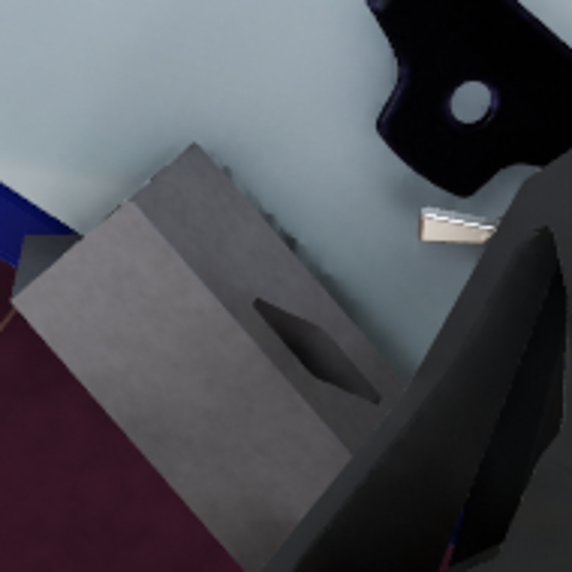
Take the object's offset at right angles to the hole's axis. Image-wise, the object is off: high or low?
Low

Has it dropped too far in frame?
Yes

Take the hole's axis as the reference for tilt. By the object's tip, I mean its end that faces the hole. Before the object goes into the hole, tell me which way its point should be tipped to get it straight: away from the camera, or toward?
Toward
